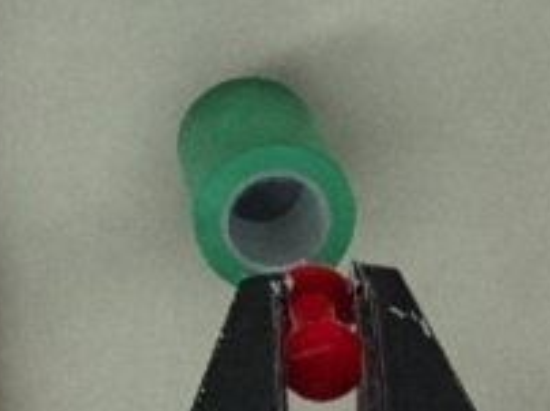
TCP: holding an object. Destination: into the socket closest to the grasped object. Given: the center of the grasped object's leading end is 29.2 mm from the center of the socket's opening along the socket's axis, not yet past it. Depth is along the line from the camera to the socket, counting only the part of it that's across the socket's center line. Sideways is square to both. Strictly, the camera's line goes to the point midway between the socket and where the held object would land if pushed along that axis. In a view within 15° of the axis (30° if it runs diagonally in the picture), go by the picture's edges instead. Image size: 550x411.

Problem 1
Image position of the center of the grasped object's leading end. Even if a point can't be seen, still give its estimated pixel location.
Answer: x=300, y=257
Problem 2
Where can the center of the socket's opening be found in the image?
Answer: x=276, y=222
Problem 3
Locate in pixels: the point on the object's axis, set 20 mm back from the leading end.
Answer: x=319, y=346
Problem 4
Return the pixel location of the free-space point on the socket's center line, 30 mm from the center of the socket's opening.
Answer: x=318, y=335
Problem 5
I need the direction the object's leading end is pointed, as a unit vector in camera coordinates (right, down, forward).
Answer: [-0.03, -0.28, 0.96]
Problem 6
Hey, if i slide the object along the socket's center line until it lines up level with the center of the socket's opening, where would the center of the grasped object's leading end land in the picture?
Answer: x=261, y=158
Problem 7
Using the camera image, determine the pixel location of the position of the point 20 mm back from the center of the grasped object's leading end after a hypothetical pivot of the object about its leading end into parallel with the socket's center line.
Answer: x=337, y=351
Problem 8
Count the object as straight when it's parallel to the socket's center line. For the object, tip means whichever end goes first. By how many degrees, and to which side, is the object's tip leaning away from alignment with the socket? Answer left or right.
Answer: 3.5 degrees, right
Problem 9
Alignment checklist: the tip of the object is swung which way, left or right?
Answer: right
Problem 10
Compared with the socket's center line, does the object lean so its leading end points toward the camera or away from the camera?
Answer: Away
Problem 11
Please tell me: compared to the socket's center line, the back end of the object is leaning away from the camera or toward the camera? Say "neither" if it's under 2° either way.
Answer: Toward
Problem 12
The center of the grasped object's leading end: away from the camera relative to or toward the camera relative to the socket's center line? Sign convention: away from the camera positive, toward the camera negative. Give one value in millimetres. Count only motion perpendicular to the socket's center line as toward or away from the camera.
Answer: -7.8
